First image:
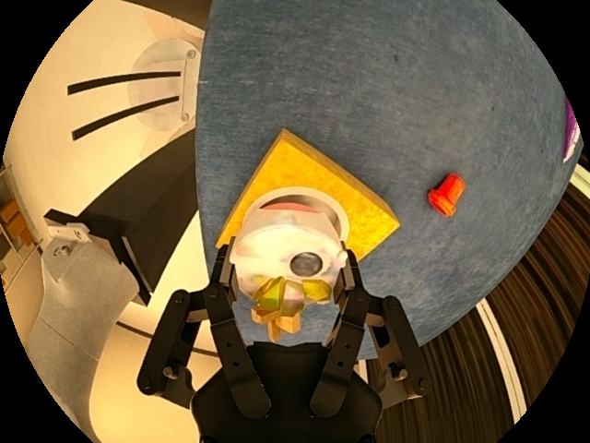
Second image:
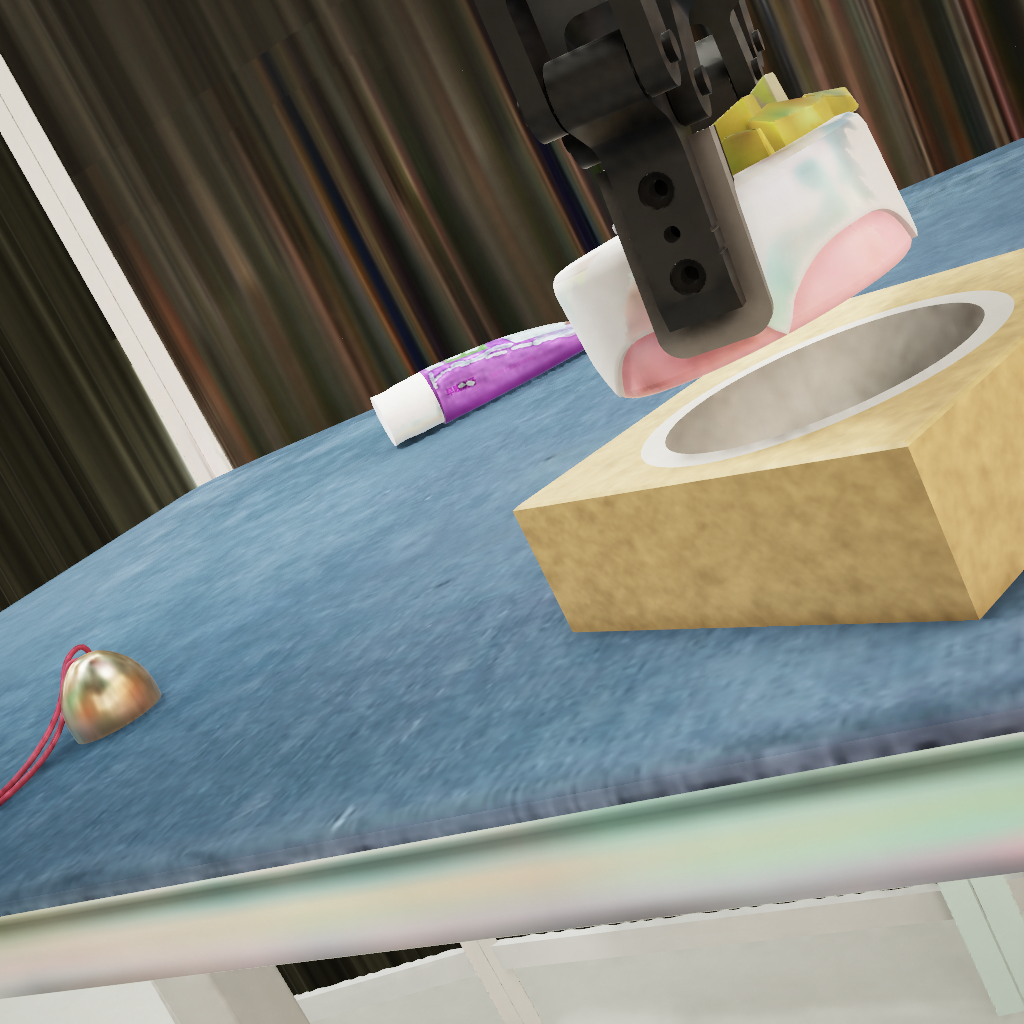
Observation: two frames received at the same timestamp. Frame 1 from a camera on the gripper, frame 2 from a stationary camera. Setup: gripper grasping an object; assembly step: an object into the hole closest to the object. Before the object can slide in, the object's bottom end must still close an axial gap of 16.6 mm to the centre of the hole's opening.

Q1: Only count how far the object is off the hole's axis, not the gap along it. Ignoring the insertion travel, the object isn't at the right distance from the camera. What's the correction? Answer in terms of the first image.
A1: Move it farther from the camera.

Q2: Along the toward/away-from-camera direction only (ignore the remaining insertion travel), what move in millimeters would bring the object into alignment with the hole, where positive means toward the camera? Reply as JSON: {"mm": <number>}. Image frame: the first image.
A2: {"mm": -5.5}
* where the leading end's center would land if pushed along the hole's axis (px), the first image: x=287, y=229
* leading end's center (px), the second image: x=762, y=322

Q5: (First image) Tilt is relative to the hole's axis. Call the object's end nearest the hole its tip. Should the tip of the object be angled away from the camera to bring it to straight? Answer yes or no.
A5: no

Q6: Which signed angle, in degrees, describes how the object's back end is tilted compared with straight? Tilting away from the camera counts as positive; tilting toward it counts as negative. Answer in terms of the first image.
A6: -4.0°
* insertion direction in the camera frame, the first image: [0.00, -0.61, 0.79]
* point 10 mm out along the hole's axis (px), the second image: x=799, y=334
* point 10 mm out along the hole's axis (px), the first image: x=295, y=243
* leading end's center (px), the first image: x=287, y=244
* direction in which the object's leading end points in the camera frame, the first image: [-0.03, -0.55, 0.83]
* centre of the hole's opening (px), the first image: x=295, y=234
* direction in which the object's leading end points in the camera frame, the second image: [0.49, 0.86, 0.17]
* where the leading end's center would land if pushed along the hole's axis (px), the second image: x=792, y=393
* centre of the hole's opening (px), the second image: x=817, y=376

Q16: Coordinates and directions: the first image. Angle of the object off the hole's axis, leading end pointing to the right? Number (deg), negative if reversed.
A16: -1.4

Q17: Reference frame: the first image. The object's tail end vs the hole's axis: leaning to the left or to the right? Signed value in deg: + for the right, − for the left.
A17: +1.4

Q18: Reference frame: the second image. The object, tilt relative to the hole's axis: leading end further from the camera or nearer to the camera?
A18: nearer

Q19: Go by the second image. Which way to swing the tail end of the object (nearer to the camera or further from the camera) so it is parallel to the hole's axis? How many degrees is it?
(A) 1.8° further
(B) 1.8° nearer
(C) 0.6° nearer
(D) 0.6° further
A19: B

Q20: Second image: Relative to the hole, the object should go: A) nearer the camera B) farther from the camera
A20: B

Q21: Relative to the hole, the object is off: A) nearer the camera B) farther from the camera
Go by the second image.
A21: A
